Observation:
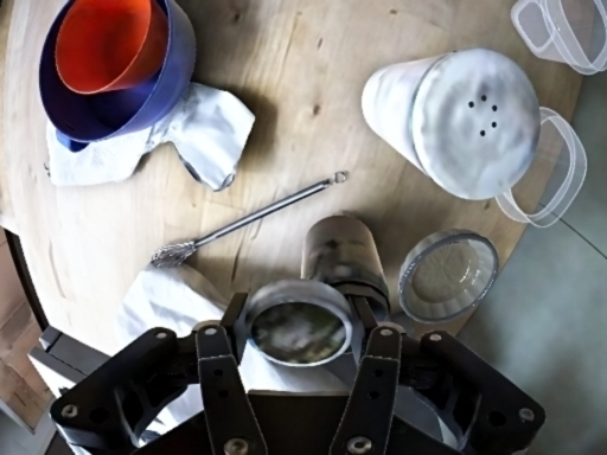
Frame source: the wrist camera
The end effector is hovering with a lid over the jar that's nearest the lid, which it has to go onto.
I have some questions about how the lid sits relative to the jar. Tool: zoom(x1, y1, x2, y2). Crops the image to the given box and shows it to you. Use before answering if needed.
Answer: zoom(140, 155, 440, 455)
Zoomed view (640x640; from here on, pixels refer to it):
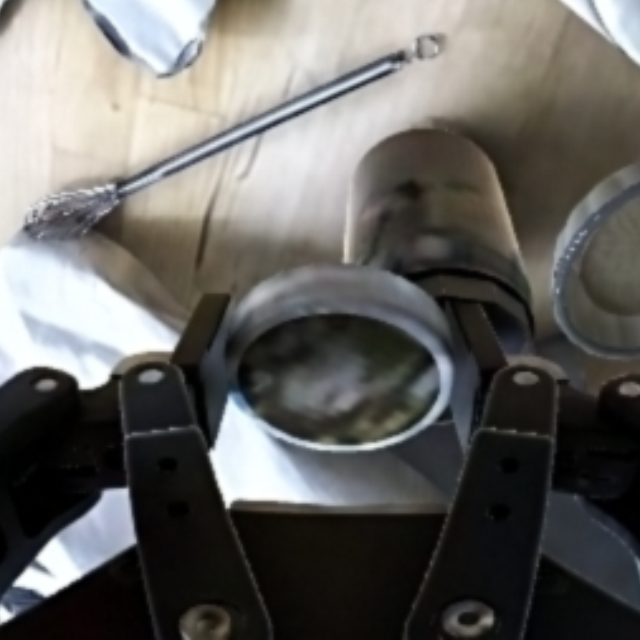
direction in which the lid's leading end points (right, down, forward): [0.02, -0.47, 0.88]
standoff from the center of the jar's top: 3.4 mm
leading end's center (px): (339, 350)
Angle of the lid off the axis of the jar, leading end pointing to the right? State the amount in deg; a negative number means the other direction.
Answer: -1.1
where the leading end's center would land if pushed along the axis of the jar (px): (340, 340)
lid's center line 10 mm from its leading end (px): (338, 381)
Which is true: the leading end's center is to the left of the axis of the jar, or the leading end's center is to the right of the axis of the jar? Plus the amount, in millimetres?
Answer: 25.5 mm left
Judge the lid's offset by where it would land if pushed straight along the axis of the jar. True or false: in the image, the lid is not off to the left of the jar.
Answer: False
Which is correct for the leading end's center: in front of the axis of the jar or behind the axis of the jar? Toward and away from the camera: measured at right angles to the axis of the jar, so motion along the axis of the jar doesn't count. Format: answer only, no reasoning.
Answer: in front
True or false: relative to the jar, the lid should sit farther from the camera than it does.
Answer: True
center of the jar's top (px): (443, 367)
